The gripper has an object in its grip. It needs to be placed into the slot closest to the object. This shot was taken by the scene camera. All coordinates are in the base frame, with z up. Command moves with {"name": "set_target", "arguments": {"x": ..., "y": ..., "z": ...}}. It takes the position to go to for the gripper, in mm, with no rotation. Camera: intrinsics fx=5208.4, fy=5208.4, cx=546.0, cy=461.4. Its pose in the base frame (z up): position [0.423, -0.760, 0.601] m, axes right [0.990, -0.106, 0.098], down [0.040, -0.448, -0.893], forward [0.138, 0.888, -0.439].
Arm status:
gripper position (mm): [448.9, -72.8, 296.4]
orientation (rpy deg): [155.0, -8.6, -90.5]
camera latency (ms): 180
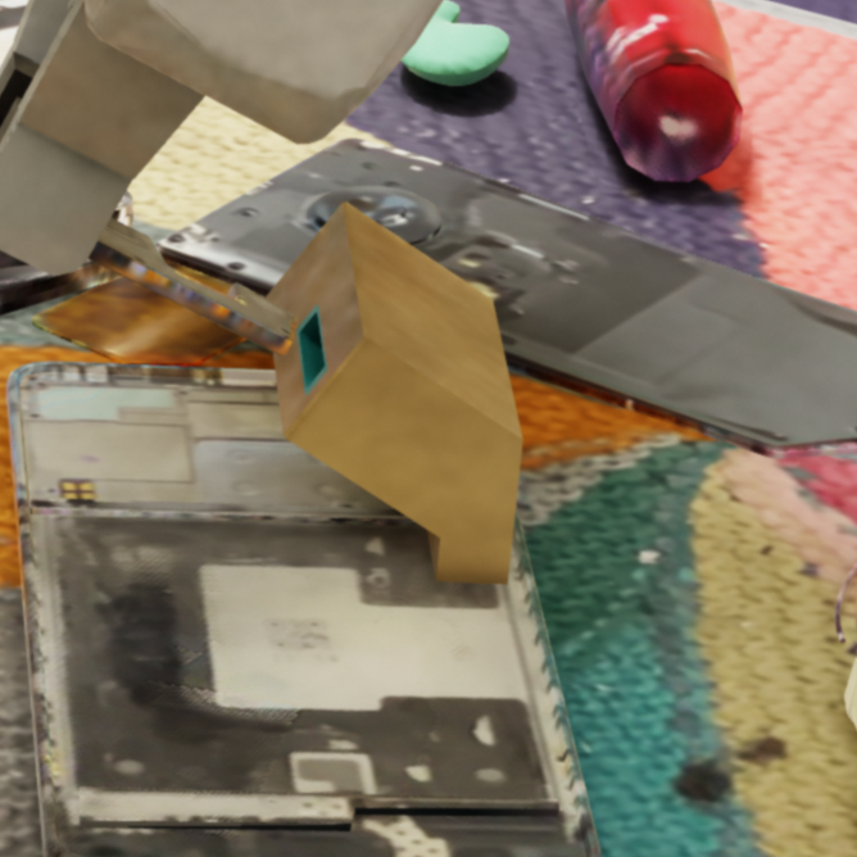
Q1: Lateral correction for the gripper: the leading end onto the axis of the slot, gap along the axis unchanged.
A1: {"name": "set_target", "arguments": {"x": 448.1, "y": -68.4, "z": 295.1}}

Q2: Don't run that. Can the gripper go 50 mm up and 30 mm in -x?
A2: {"name": "set_target", "arguments": {"x": 418.9, "y": -72.8, "z": 346.4}}
